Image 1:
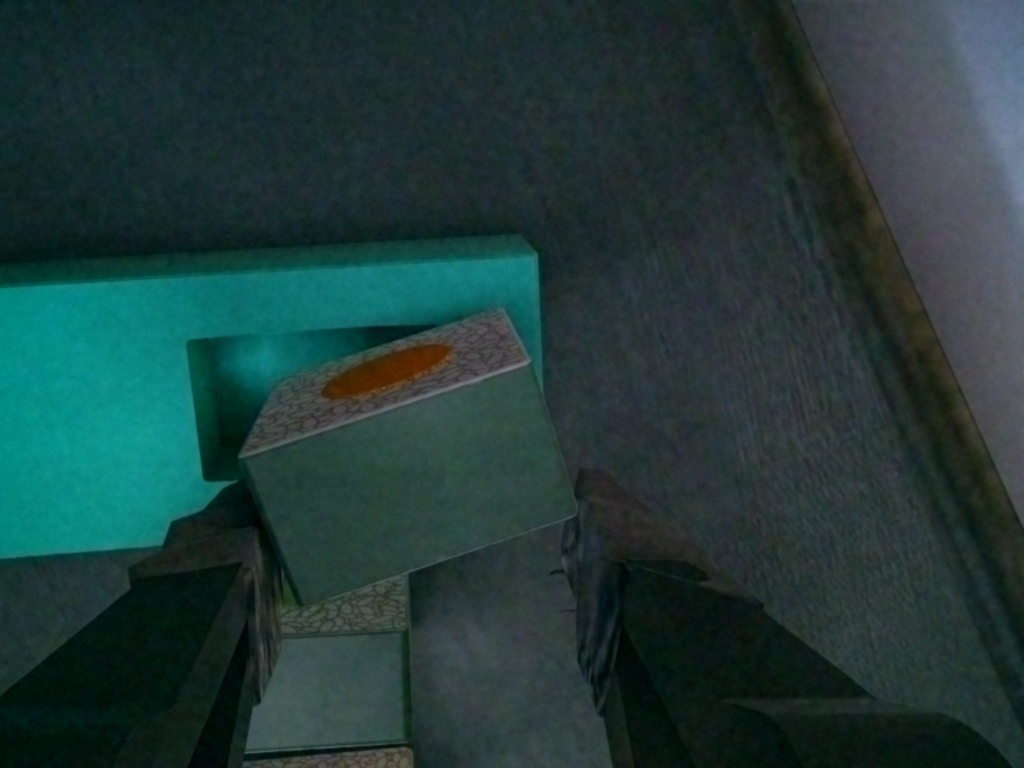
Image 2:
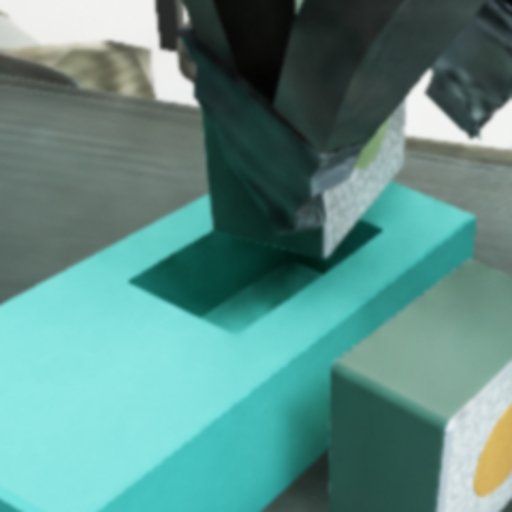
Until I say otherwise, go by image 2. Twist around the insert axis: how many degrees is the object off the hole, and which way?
15°, counterclockwise
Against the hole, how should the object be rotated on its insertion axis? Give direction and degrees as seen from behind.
Clockwise 15°
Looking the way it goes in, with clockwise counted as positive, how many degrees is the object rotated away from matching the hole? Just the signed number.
-15
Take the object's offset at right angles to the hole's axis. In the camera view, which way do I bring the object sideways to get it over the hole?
To the left
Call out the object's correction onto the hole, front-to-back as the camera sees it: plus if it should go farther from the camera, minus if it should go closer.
-10.8 mm
